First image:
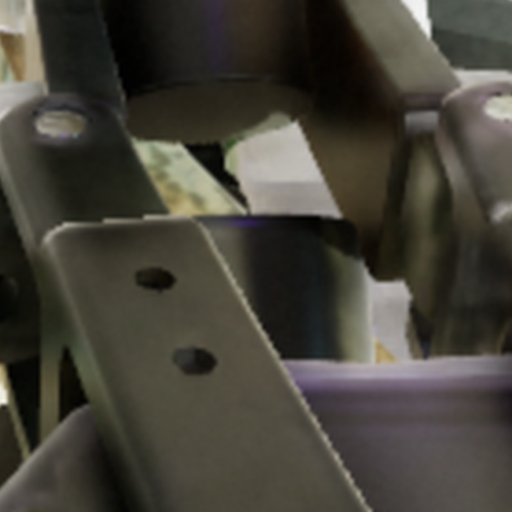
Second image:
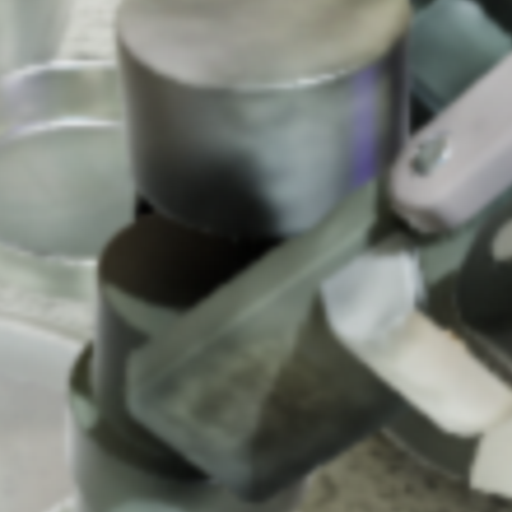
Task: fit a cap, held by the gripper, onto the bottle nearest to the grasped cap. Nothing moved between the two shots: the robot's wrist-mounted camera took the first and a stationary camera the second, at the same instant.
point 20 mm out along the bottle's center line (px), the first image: [224, 283]
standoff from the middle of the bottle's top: 15.2 mm

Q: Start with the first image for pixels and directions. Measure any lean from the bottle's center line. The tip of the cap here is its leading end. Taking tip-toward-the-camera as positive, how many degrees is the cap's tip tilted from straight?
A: 6 degrees

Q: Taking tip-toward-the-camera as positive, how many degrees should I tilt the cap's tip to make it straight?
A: -6 degrees
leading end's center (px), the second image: [266, 159]
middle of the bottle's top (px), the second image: [204, 271]
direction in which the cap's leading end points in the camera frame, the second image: [0.10, 0.84, 0.53]
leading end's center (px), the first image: [219, 230]
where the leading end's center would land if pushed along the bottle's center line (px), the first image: [206, 98]
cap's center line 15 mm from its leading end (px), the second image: [261, 40]
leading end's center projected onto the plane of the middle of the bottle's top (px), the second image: [254, 268]

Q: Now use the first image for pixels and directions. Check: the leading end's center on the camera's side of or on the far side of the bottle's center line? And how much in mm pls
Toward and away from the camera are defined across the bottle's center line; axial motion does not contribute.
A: camera's side, 5.7 mm

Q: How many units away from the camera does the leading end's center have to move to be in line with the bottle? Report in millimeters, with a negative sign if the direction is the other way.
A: 5.7
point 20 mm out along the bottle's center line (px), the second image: [217, 126]
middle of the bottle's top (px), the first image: [207, 114]

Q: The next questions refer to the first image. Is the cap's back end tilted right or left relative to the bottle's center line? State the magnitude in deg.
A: left, 2°

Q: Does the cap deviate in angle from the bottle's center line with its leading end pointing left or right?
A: right

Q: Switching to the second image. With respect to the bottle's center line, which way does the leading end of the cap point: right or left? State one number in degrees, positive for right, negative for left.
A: 7

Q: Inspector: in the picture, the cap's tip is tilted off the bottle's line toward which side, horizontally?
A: Right
